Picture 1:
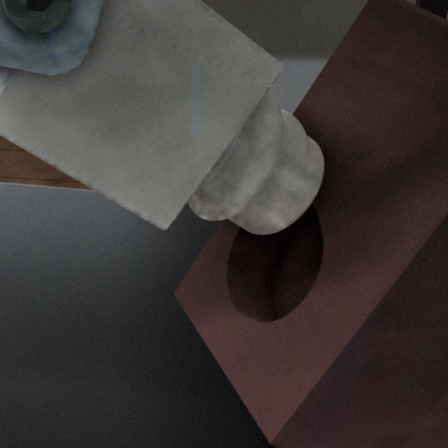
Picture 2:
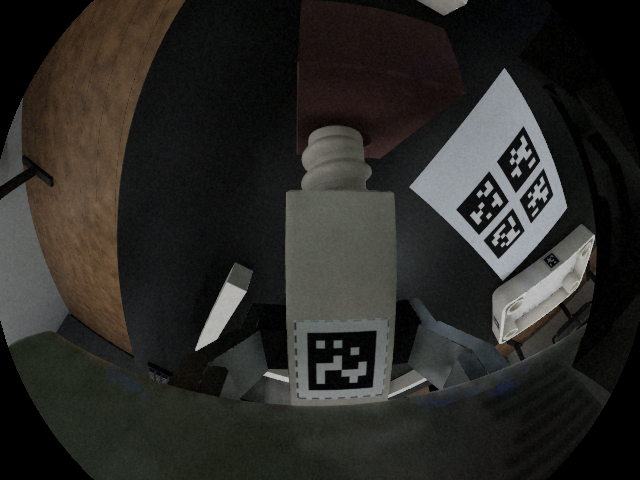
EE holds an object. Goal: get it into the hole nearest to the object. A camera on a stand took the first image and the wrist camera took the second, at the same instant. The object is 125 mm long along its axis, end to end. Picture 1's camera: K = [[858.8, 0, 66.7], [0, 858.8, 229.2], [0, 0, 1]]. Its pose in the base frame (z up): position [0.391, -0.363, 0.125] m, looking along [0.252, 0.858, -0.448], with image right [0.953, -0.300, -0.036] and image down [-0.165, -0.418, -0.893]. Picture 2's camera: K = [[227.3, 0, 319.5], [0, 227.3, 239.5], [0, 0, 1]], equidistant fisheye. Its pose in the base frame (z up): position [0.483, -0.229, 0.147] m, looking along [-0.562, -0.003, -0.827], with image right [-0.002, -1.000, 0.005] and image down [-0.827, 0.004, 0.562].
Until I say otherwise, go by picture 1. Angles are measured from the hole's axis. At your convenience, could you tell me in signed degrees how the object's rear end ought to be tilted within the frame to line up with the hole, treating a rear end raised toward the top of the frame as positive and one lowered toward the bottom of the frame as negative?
-7°
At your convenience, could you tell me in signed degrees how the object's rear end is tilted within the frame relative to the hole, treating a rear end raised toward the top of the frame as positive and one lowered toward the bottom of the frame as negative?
+7°
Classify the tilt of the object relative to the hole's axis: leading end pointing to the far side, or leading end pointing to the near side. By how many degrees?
1° to the far side
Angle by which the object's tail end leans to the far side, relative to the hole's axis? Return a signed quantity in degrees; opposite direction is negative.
-1
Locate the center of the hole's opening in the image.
[274, 254]
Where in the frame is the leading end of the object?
[280, 186]
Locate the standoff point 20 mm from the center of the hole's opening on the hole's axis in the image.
[191, 220]
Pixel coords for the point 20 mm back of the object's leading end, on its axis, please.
[204, 135]
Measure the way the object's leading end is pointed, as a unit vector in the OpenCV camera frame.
[0.77, 0.42, 0.48]
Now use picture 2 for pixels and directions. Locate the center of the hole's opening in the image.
[342, 140]
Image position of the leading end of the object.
[335, 138]
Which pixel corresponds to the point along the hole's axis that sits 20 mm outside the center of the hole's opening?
[343, 184]
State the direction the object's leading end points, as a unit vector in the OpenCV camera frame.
[-0.01, -1.00, 0.07]
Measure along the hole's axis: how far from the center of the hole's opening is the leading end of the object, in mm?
4 mm
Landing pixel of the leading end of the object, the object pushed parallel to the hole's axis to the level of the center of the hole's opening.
[335, 129]
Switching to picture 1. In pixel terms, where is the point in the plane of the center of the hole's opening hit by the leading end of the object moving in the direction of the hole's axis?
[295, 193]
